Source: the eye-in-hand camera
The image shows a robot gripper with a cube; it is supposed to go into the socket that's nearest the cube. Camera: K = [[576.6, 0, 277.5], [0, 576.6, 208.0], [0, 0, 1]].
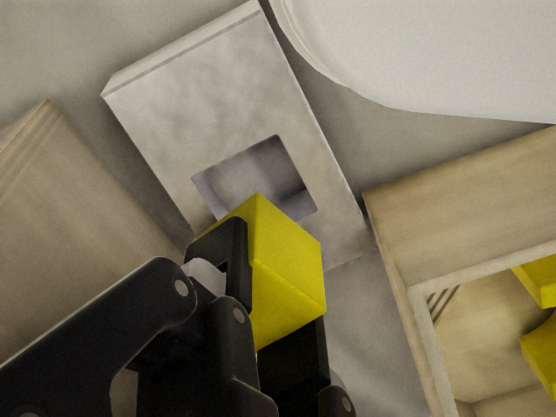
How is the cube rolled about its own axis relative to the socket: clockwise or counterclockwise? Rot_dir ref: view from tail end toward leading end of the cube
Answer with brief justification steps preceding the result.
Across its leading end, its midline runs from (223, 215) to (287, 264)
Matched to the socket, that would run from (234, 209) to (276, 269)
So it's rolled about 17° counterclockwise
So: counterclockwise
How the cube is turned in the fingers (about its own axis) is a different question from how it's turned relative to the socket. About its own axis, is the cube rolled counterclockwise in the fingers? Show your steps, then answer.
Across its leading end, its midline runs from (223, 215) to (287, 264)
Square in the fingers, that would run from (226, 213) to (284, 266)
So it's rolled about 5° counterclockwise
So: yes
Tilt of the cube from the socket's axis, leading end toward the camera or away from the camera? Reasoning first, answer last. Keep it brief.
If it were straight, the cube would be seen about 32° from end-on
It's seen about 43° from end-on
Its tail end leans 43 - 32 = 11° away from the camera, so its leading end points toward the camera
So: toward
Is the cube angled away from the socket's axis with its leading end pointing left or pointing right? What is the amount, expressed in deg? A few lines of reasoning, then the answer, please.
Leading end at (256, 241)
30 mm back along its center line: (254, 311)
If it were straight, that would be at (261, 296)
The difference has a component of 8.6 px left
At about 3.5 px/mm, that's 8.6 / 3.5 = 2.5 mm
Its tail end leans asin(2.5 / 30) = 5° that way, so its leading end points right
So: 5° right
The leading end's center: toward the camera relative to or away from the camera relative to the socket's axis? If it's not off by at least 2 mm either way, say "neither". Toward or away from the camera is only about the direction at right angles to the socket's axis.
away
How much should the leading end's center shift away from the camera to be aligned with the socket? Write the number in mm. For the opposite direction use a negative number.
-13.4
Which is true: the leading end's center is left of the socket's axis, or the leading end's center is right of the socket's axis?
left
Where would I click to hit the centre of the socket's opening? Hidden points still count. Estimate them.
(255, 194)
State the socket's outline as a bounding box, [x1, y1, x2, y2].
[189, 133, 318, 249]
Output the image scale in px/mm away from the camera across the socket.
2.7
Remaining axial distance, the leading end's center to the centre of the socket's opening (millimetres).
7.4 mm
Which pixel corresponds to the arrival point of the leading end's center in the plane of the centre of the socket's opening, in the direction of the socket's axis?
(255, 229)
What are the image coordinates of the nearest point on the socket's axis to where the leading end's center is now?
(256, 204)
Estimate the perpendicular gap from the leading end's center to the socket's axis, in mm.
13.5
